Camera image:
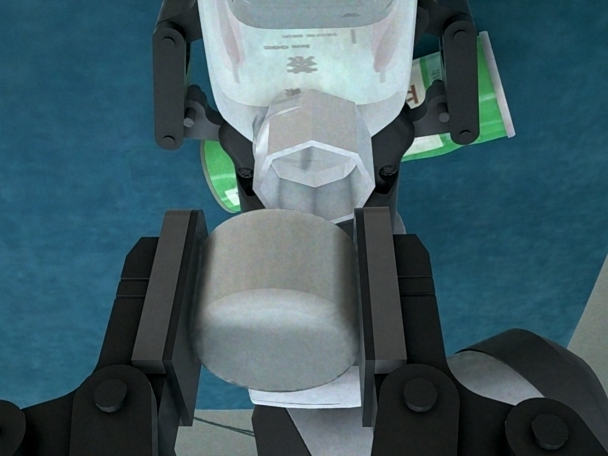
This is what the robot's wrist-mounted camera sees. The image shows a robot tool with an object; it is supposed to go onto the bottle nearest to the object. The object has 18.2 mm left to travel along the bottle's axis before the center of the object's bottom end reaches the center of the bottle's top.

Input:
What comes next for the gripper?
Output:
Move the object 6.6 mm to the right and 4.1 mm toward the viewer. Then push it straight on.

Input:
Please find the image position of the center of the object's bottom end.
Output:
(280,263)

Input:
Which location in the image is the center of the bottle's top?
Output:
(313,188)

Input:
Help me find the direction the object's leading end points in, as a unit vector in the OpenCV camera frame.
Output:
[0.02, -0.73, 0.69]

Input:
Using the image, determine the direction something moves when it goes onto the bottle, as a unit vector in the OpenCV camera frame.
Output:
[0.01, -0.73, 0.68]

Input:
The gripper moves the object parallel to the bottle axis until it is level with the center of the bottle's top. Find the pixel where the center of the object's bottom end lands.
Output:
(283,200)
